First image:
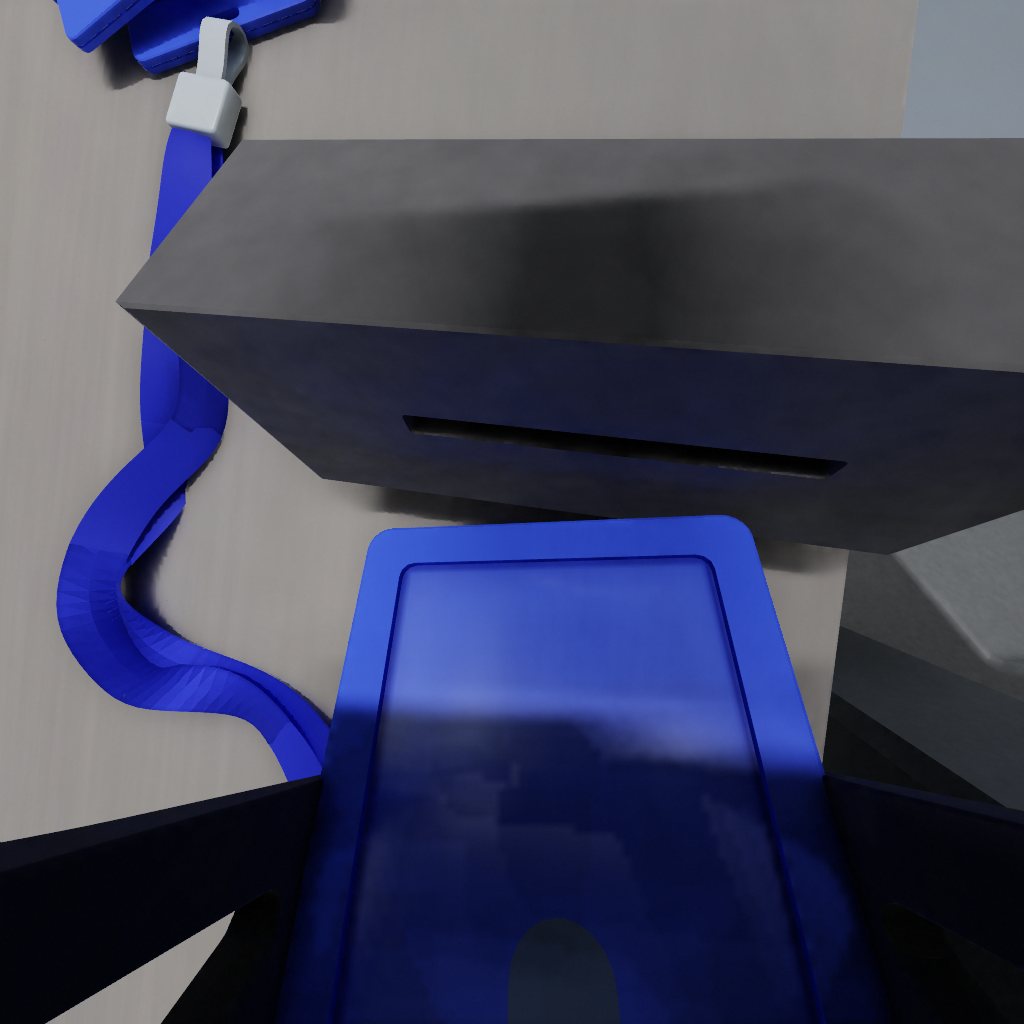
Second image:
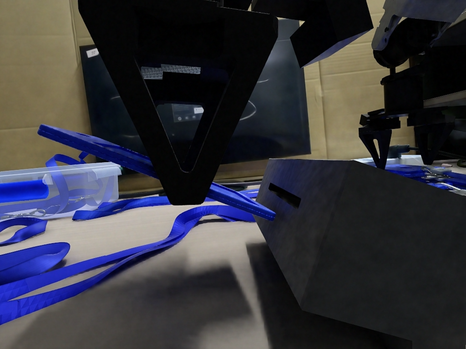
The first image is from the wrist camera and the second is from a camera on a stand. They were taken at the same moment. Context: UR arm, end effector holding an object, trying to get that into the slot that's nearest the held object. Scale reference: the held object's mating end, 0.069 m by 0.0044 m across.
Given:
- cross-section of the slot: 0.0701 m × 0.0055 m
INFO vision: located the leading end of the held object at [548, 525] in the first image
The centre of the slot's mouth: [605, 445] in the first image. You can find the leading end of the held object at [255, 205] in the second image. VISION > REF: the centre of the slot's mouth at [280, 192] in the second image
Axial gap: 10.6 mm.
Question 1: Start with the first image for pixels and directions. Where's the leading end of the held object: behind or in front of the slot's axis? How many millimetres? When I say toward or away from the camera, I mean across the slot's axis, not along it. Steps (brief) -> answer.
The first image: leading end at [548, 525], slot at [605, 445]
The second image: leading end at [255, 205], slot at [280, 192]
Let g be the gap along the axis, d the offset away from the first image's camera, and s the offset to the right in the first image
s ≈ -8.0 mm
In the first image it looks 15.5 mm out along the axis: 0.84 g + 0.54 d + 0.04 s = 15.5
In the second image it looks 12.2 mm across the axis (down is positive): 1.0 d + 0.05 s = 12.2
Solving: g = 10.7 mm, d = 12.6 mm
So: Behind, 12.6 mm
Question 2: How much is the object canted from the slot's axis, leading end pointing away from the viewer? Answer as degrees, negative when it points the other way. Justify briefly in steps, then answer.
If it were straight, the object would be seen about 70° from end-on
It's seen about 64° from end-on
Its back end leans 70 - 64 = 6° toward the viewer, so its leading end points away from the viewer
So: +6
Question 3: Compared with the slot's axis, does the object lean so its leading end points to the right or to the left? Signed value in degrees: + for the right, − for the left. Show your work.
Leading end at [548, 525]
50 mm back along its center line: [558, 878]
If it were straight, that would be at [497, 853]
The difference has a component of 64.3 px to the right
At about 7.6 px/mm, that's 64.3 / 7.6 = 8.5 mm
Its back end leans asin(8.5 / 50) = 10° that way, so its leading end points to the left
So: -10
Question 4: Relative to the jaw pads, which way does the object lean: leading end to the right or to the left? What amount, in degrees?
0 degrees
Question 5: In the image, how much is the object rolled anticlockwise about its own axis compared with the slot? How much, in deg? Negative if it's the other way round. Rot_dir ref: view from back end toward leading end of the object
+3
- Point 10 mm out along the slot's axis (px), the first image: [599, 500]
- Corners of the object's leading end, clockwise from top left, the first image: [376, 527], [739, 512], [730, 523], [385, 536]
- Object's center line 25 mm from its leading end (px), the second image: [219, 191]
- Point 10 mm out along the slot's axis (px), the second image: [264, 188]
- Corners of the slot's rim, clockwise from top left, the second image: [270, 182], [301, 198], [297, 210], [268, 189]
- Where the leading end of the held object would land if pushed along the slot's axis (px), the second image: [271, 209]
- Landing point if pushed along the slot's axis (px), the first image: [555, 476]
